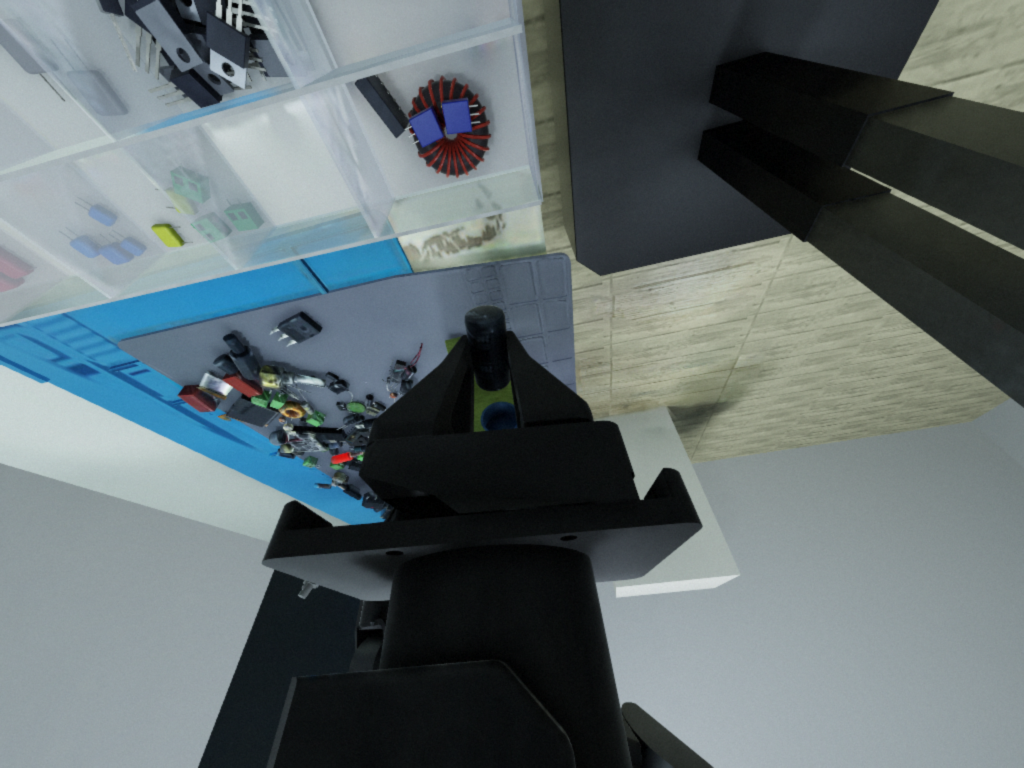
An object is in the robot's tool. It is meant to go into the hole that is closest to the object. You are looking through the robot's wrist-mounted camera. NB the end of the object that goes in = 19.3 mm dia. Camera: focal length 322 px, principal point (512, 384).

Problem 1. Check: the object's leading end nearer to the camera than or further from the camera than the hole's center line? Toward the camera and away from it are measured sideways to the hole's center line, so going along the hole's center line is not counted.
Further
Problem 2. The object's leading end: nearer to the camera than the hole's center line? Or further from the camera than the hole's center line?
Further
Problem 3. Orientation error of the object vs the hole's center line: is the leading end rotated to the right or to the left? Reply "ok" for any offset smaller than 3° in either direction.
ok
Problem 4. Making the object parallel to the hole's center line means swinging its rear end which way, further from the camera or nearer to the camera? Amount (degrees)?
Nearer, 11°
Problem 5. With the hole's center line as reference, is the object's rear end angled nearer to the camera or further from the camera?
Further
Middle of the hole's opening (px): (500, 418)
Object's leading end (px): (493, 381)
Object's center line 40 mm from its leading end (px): (483, 314)
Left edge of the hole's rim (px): (482, 420)
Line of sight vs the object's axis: 51°
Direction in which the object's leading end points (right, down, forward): [0.08, 0.76, 0.64]
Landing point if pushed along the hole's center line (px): (497, 403)
